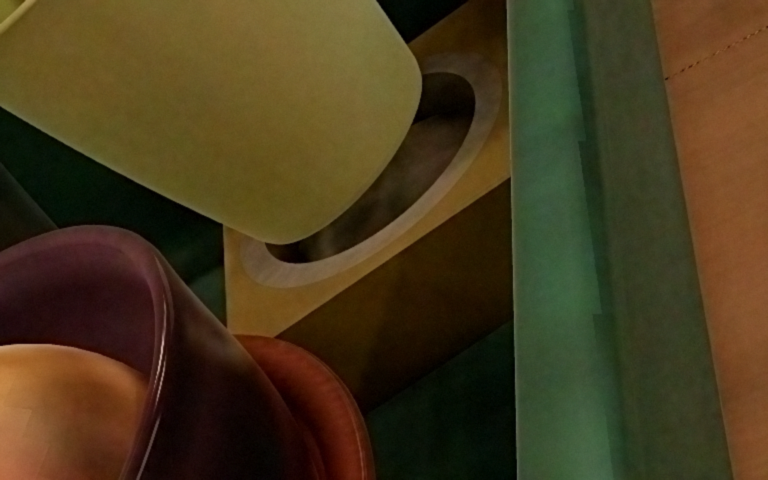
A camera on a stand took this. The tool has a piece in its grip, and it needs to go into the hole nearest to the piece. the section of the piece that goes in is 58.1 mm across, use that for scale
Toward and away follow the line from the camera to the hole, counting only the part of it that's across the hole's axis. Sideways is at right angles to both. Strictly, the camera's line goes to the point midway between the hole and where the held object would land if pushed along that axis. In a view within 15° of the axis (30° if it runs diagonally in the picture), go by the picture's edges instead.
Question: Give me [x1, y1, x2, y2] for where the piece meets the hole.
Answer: [80, 0, 550, 470]
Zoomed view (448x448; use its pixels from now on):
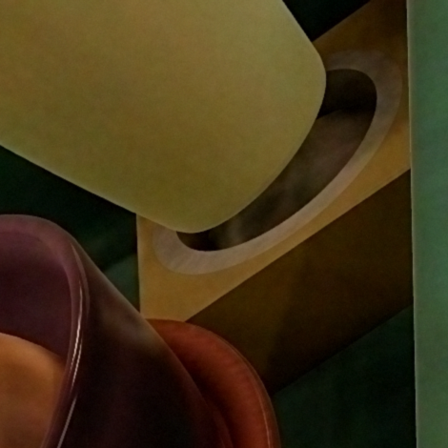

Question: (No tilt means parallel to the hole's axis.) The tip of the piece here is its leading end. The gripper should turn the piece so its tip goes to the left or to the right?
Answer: So the tip goes to the left.

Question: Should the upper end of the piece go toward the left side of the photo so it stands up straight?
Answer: No

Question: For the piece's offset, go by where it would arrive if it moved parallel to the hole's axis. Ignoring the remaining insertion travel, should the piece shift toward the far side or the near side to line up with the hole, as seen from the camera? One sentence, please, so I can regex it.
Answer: It should shift toward the near side.

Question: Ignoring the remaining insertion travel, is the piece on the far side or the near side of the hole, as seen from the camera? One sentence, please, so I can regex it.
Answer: It is on the far side.

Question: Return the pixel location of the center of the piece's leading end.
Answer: (247, 144)

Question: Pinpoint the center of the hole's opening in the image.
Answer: (273, 157)

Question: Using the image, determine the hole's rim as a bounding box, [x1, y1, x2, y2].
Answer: [174, 69, 376, 251]

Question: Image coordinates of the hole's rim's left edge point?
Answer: (179, 238)

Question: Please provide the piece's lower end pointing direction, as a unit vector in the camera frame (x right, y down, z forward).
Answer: [0.69, 0.57, 0.45]

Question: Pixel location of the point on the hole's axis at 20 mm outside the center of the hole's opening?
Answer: (221, 97)

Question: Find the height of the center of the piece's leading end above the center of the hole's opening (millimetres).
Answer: 5.5 mm

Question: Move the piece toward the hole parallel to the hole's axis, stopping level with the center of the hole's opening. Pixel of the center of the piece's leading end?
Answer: (261, 160)
